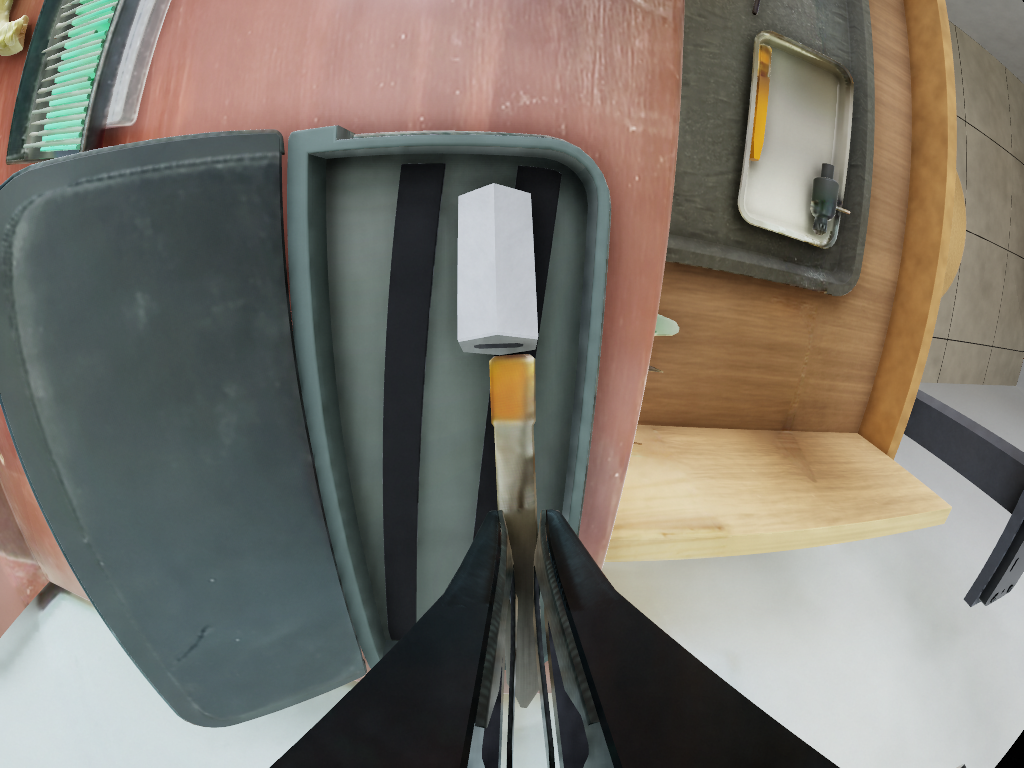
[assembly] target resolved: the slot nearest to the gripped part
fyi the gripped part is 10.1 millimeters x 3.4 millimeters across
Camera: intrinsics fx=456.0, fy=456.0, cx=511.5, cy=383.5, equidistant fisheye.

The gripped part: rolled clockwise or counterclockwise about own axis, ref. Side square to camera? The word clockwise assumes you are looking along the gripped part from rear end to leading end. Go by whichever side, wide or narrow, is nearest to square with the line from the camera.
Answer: Counterclockwise

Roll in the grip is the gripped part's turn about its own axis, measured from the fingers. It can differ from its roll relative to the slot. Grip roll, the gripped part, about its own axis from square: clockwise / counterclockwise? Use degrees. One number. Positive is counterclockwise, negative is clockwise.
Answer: 16

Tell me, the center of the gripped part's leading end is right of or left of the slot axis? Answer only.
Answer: Right

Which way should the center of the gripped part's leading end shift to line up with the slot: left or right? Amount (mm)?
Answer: Left, 2.9 mm

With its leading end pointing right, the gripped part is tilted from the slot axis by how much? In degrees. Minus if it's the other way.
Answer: 0

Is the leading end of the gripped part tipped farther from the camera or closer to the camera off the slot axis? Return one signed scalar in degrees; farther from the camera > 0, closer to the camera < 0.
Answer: -6

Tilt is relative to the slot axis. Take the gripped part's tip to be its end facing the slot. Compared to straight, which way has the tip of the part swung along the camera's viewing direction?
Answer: Toward the camera

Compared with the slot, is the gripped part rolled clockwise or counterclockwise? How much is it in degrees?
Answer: Counterclockwise, 16°

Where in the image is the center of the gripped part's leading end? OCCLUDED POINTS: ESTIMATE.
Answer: (512, 355)

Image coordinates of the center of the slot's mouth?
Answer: (498, 345)

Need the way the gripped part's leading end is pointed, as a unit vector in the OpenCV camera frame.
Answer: [-0.04, -1.00, 0.05]

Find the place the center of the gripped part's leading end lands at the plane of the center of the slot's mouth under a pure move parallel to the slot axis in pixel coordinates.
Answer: (511, 346)
